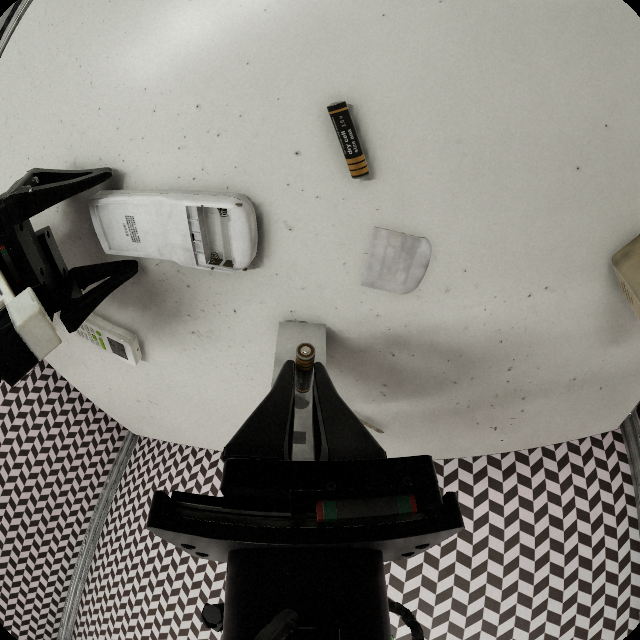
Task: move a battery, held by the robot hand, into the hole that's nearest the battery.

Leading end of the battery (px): (302, 386)
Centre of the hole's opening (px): (300, 401)
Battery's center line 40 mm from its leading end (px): (305, 353)
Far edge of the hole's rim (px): (301, 393)
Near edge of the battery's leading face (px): (302, 394)
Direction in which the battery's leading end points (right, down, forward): [-0.09, 0.62, 0.78]
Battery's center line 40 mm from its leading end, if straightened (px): (304, 347)
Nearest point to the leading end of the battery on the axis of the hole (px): (301, 390)

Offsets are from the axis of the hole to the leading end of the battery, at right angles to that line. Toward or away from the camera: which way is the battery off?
Away from the camera

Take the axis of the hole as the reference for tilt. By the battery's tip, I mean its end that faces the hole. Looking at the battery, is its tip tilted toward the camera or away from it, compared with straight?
away

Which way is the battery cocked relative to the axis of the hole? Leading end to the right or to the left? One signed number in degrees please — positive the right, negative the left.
-1
